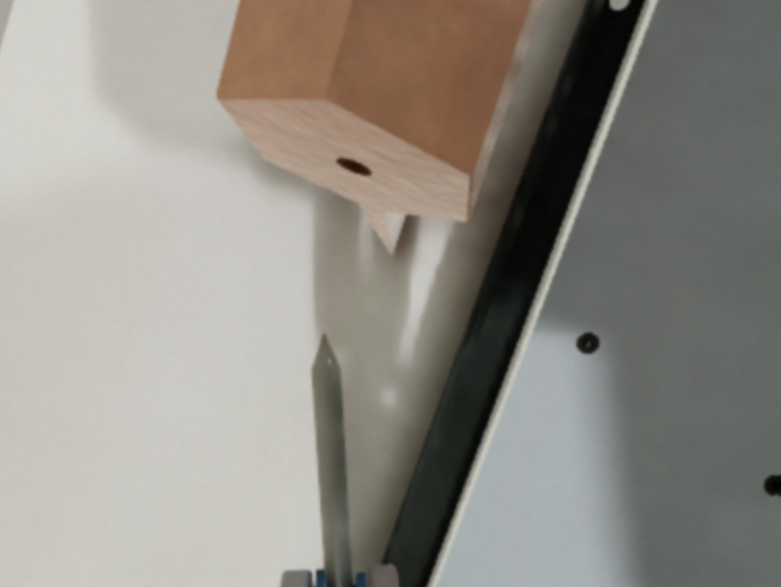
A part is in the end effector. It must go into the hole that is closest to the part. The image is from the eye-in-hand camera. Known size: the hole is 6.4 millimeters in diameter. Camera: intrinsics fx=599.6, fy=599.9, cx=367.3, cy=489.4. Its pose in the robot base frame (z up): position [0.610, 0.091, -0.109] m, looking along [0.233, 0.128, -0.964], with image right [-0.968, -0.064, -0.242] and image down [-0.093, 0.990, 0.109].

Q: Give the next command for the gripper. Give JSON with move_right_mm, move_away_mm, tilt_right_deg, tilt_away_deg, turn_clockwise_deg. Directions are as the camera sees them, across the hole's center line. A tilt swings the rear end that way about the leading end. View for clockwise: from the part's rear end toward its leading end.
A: {"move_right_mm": -3.2, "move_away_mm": -2.2, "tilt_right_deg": -21, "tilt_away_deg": 0, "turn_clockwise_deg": 0}
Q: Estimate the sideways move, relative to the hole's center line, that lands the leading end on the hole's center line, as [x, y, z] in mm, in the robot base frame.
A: [2.1, -0.6, 3.1]
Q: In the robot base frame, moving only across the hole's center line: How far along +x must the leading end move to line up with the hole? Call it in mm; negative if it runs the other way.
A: 2.1
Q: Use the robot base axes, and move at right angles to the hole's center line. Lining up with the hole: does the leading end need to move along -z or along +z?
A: +z
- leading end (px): [323, 330]
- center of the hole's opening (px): [354, 166]
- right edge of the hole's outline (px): [371, 173]
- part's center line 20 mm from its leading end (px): [329, 438]
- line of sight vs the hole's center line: 74°
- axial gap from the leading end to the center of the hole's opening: 27.3 mm
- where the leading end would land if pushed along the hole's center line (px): [370, 177]
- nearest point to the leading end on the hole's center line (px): [307, 324]
